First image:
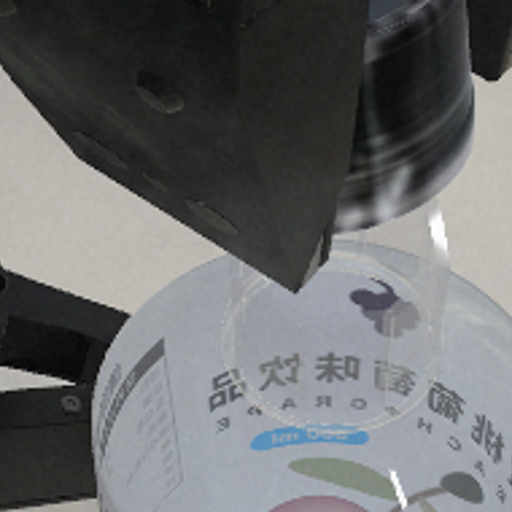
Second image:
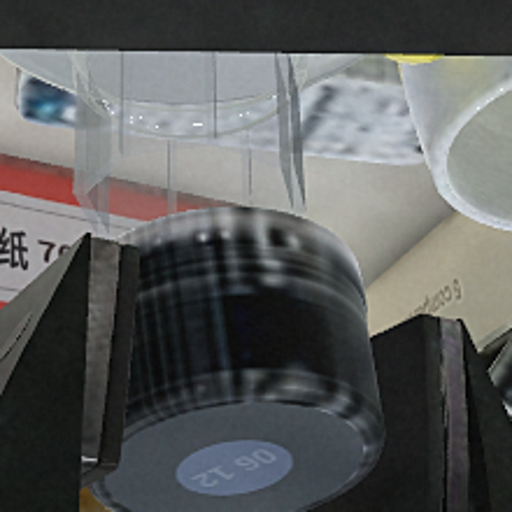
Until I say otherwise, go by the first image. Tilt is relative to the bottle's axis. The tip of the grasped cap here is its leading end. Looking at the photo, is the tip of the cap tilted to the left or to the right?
To the right.
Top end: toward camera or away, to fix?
toward
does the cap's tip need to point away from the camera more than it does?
yes
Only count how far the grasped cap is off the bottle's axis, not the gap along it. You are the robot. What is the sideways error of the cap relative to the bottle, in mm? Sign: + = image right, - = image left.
-1.7 mm
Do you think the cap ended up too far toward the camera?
No
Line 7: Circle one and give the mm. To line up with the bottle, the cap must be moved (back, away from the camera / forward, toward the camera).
Forward, toward the camera, 2.1 mm
